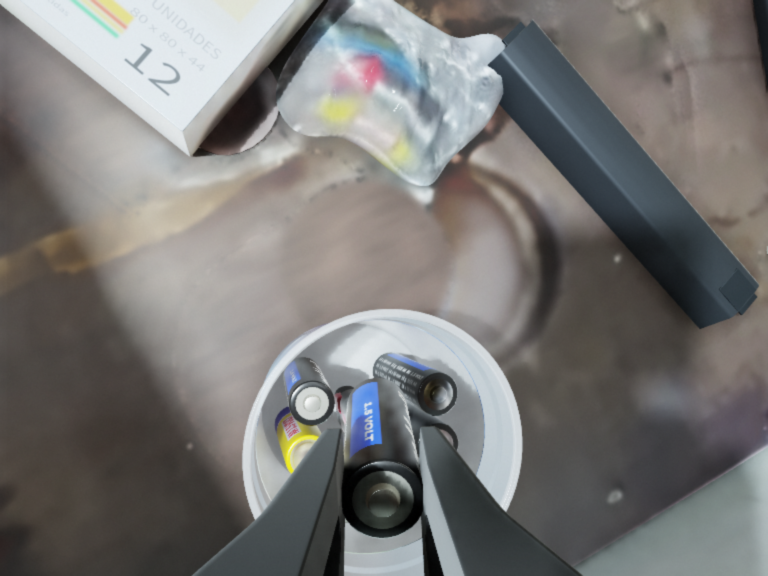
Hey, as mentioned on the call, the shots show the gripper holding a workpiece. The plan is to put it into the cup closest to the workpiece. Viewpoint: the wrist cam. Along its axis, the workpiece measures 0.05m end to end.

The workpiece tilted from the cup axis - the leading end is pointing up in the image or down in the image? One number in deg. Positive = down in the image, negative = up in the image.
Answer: -7.3
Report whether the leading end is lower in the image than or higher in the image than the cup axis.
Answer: higher
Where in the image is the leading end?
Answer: (376, 405)
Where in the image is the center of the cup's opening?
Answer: (389, 452)
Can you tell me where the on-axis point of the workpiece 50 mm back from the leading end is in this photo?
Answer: (383, 503)
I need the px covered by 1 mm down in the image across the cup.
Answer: 3.5
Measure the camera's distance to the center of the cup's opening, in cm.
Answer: 19.4 cm
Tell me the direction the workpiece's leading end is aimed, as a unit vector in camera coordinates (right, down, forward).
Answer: [-0.03, -0.14, 0.99]
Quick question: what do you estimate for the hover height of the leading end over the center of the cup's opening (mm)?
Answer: 28.3 mm
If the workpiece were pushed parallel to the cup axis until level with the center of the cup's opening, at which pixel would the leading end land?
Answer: (354, 386)
